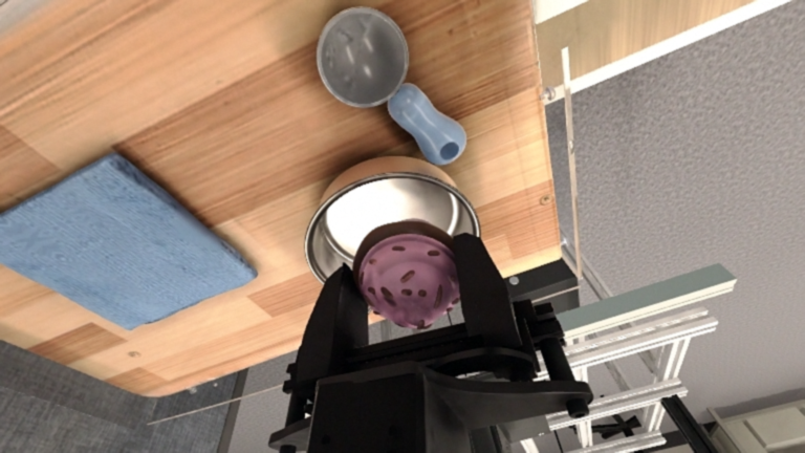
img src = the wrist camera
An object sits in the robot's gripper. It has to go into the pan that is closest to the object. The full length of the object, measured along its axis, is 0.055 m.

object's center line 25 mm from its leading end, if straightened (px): x=421, y=280
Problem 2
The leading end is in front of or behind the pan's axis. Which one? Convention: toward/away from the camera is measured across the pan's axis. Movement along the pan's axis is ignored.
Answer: in front
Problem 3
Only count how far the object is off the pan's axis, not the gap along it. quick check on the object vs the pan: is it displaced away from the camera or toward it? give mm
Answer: toward the camera, 12 mm
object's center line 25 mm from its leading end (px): x=410, y=271
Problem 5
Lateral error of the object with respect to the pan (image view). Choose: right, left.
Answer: Right
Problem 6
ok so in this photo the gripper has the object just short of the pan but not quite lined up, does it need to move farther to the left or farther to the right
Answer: farther to the left
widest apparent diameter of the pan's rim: 163 px
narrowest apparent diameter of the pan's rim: 120 px
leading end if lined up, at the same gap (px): x=398, y=262
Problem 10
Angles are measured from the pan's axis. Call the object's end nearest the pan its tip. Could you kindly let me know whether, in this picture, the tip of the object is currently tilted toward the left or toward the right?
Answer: The tip is tilted toward the right.
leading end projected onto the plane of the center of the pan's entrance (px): x=411, y=231
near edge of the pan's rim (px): x=383, y=180
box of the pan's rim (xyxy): [313, 178, 474, 300]
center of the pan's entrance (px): x=396, y=249
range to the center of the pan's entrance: 18.7 cm
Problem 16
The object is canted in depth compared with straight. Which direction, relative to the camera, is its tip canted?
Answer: Away from the camera
